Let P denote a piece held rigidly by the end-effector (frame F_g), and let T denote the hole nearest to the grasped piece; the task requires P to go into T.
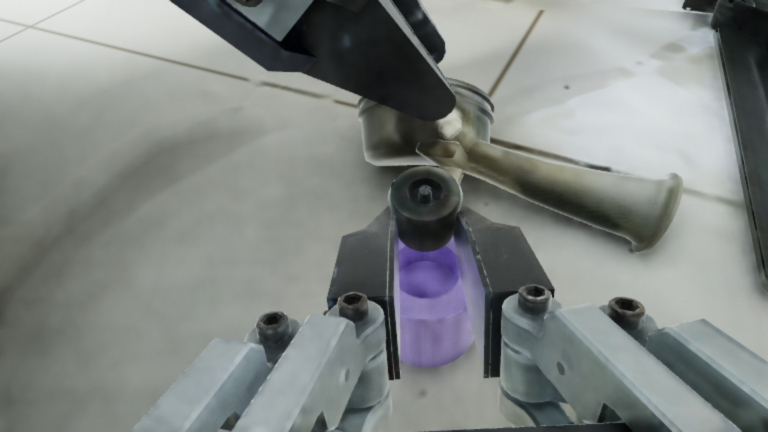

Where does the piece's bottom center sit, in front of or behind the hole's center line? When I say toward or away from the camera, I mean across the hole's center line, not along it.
Behind

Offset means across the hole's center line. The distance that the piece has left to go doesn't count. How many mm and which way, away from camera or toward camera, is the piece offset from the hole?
3 mm away from the camera.

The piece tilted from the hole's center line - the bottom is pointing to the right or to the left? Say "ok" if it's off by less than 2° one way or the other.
ok

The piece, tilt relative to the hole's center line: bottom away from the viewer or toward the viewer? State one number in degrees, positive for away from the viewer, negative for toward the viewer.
6.8

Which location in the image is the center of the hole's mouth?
[425, 268]

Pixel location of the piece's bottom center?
[425, 229]

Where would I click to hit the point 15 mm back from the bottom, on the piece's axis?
[425, 200]

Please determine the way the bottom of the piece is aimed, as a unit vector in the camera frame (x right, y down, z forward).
[0.07, 0.57, 0.82]

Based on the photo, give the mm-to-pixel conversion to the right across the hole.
3.0

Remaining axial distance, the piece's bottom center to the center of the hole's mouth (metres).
0.017 m

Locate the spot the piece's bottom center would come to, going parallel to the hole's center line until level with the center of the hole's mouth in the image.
[425, 261]

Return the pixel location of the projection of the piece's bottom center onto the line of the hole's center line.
[424, 235]

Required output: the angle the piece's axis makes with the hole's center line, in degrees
6.8
